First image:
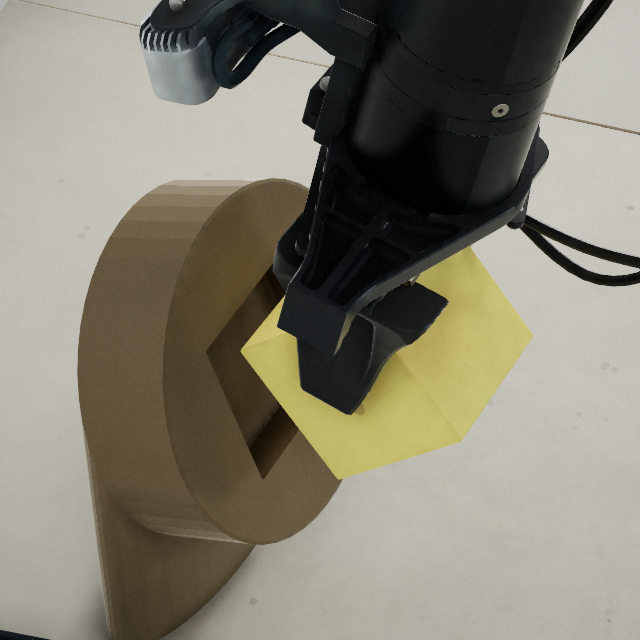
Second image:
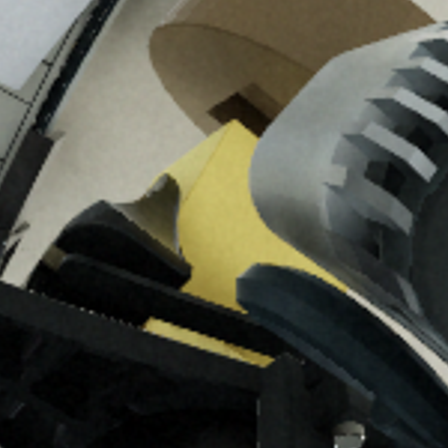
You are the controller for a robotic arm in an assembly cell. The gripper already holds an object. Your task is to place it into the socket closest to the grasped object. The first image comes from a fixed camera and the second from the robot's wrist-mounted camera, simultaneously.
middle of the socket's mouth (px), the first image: (275, 361)
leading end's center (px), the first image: (328, 364)
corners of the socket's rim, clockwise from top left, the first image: (287, 243), (340, 371), (262, 480), (205, 351)
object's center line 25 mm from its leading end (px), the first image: (377, 346)
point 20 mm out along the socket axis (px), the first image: (321, 364)
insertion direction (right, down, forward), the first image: [-0.83, -0.04, 0.55]
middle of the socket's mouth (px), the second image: (290, 152)
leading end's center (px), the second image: (255, 201)
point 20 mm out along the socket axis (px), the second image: (259, 195)
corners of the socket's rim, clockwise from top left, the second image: (205, 111), (253, 81), (392, 203), (316, 202)
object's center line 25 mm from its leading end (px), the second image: (227, 259)
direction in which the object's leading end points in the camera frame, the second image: [0.41, -0.79, 0.46]
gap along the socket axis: 22.6 mm
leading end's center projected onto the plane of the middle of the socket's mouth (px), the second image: (290, 152)
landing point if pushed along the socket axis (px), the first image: (275, 361)
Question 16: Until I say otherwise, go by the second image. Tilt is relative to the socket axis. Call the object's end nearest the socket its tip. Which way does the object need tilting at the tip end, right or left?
Right
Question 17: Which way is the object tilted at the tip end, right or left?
Left
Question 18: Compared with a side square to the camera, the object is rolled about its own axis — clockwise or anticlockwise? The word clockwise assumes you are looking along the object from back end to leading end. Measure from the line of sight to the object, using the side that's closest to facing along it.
clockwise
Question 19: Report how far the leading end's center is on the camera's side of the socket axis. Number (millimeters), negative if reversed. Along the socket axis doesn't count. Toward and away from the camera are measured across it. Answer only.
-0.2
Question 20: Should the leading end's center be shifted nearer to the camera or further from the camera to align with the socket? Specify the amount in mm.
0.2 mm nearer
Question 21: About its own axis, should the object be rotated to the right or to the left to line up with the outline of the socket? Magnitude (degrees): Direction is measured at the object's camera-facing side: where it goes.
3 deg left
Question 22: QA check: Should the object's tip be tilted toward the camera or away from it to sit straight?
The tip should be tilted 20° toward the camera.
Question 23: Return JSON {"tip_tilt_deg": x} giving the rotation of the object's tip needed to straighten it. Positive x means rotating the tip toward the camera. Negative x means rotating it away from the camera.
{"tip_tilt_deg": 20}
